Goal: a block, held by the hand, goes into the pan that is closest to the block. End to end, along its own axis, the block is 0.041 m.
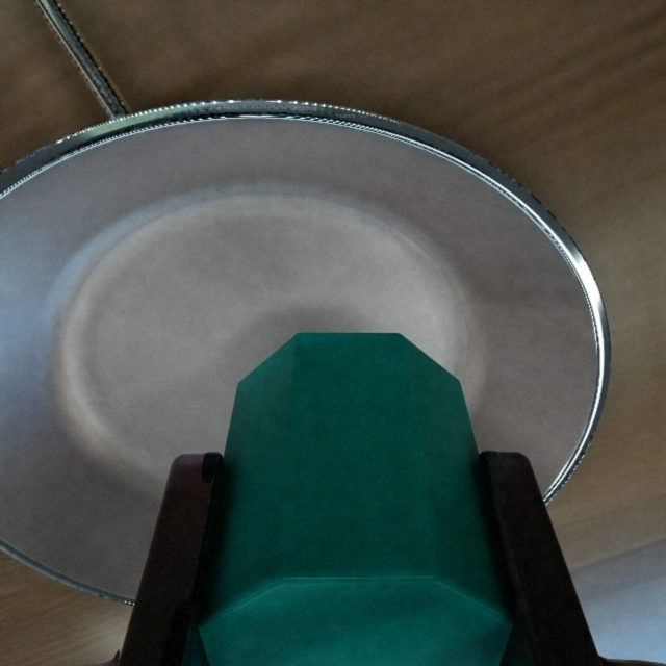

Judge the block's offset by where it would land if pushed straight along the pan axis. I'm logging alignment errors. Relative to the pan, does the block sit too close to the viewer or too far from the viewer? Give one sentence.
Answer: It sits too close to the viewer.
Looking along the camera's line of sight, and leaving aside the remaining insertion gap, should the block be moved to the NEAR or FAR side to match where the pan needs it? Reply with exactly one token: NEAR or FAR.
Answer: FAR
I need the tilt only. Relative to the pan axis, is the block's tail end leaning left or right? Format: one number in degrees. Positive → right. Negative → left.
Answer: -5
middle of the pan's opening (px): [275, 451]
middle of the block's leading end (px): [348, 410]
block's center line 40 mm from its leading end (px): [355, 649]
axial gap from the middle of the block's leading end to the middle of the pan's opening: 6.6 mm
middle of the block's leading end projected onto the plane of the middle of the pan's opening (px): [344, 386]
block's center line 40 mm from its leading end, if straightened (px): [384, 643]
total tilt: 5 deg
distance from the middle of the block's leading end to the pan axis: 21.8 mm
